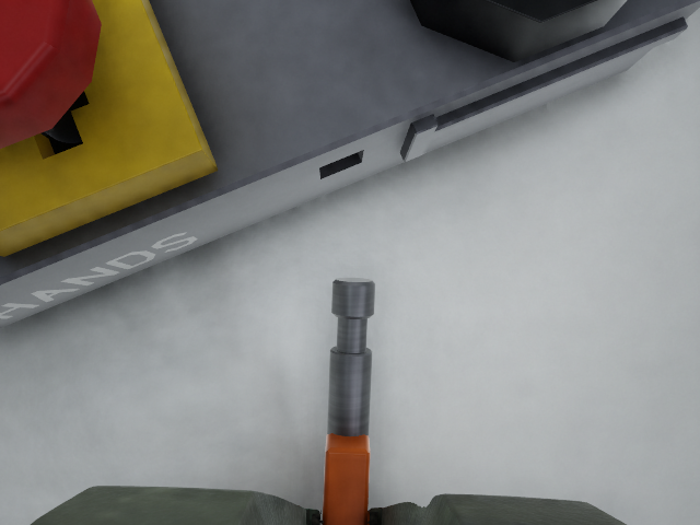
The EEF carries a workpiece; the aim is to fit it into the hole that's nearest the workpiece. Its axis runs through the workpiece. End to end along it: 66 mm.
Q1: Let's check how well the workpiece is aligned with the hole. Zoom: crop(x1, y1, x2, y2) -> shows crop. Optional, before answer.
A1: crop(150, 60, 510, 420)
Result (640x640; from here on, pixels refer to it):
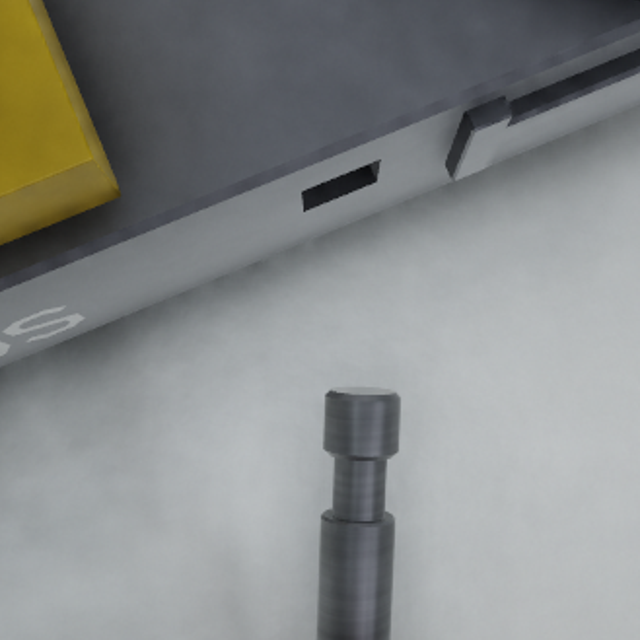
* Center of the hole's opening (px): [340, 186]
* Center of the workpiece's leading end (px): [363, 390]
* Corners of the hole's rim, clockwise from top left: [301, 191], [380, 159], [377, 181], [303, 211]
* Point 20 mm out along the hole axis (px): [409, 347]
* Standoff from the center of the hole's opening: 22.8 mm
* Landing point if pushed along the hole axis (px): [279, 192]
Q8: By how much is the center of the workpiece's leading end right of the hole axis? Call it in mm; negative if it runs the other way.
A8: -6.4
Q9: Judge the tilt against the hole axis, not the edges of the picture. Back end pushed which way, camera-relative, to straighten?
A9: Toward the camera.
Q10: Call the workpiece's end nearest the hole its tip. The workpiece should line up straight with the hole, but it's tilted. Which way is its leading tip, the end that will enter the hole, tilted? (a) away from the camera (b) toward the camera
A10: b
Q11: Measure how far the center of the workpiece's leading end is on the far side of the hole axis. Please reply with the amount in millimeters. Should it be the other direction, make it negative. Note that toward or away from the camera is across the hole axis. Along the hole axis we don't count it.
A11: -8.4
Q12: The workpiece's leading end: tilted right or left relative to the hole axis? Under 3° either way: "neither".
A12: Right
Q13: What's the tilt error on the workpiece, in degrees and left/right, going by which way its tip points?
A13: 25° right
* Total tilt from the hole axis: 27°
